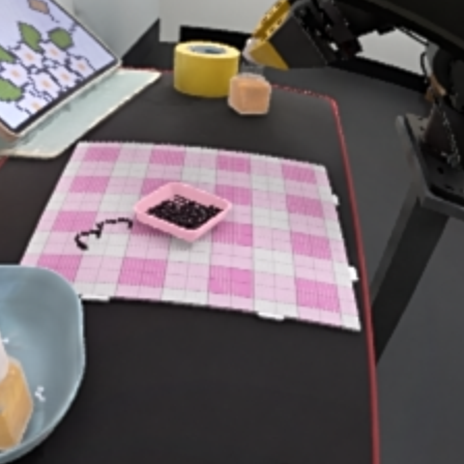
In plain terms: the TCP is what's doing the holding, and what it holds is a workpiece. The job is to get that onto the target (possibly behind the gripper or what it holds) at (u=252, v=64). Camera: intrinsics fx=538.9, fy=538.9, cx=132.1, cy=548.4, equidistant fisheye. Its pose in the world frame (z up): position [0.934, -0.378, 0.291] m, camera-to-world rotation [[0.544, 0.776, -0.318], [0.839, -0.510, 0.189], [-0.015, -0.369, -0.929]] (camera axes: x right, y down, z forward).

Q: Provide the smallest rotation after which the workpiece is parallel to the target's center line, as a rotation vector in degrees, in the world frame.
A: [4, -15, 0]
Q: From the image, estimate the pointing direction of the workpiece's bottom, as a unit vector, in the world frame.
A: [-0.25, -0.07, -0.97]
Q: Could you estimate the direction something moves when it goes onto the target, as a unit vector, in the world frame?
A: [0.00, 0.00, -1.00]
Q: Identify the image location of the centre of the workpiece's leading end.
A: x=256, y=58
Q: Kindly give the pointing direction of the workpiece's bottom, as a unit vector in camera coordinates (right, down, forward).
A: [-0.18, 0.20, 0.96]
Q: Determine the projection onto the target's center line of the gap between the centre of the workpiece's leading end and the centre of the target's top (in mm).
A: 6.5
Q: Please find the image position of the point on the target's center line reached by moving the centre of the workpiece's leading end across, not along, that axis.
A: x=253, y=59
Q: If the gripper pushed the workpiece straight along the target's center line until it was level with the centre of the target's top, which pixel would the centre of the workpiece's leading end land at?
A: x=255, y=64
